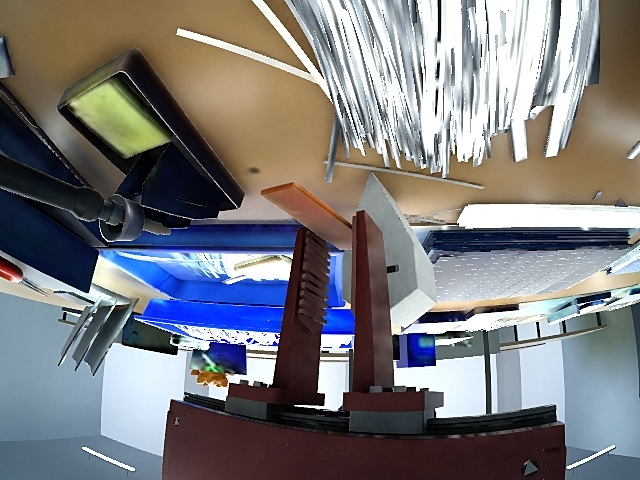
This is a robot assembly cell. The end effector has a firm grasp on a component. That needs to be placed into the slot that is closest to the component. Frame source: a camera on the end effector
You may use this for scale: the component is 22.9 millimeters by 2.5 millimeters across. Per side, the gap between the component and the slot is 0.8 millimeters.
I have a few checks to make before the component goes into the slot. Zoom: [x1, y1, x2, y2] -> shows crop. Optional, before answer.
[220, 130, 420, 330]
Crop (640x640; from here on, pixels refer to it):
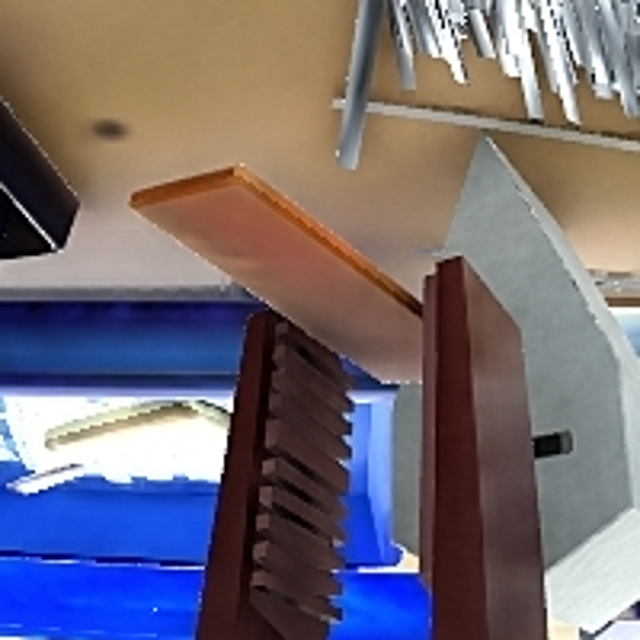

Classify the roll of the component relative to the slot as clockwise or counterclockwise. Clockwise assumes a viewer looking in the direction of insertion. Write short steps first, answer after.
Across its leading end, its midline runs from [441, 381] to [443, 367]
Matched to the slot, that would run from [443, 381] to [442, 367]
So it's rolled about 9° clockwise
Final answer: clockwise

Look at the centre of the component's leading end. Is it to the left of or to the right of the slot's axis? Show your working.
Leading end at [442, 374], slot at [502, 454]
Gap along the axis ≈ 32.2 mm
Pushed straight in, it lands at [518, 431]
Its miss has a component of 18.3 px right
Scale that way ≈ 4.87 px/mm
Offset = 18.3 / 4.87 = 3.8 mm
Final answer: right

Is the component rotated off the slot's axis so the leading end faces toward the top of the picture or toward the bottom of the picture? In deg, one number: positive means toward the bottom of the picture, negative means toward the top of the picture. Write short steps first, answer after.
Leading end at [442, 374]
50 mm back along its center line: [258, 240]
If it were straight, that would be at [260, 238]
The difference has a component of 1.7 px toward the bottom of the picture
At about 6.72 px/mm, that's 1.7 / 6.72 = 0.3 mm
Its tail end leans asin(0.3 / 50) = 0° that way
Final answer: 0

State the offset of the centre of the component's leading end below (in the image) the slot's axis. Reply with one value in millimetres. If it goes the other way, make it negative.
-3.8

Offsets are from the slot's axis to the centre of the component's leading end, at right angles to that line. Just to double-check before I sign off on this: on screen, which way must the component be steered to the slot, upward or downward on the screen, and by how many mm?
Downward, 3.8 mm

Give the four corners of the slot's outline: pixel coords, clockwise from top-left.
[445, 455], [561, 432], [562, 453], [445, 474]

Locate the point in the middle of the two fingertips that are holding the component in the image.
[385, 327]
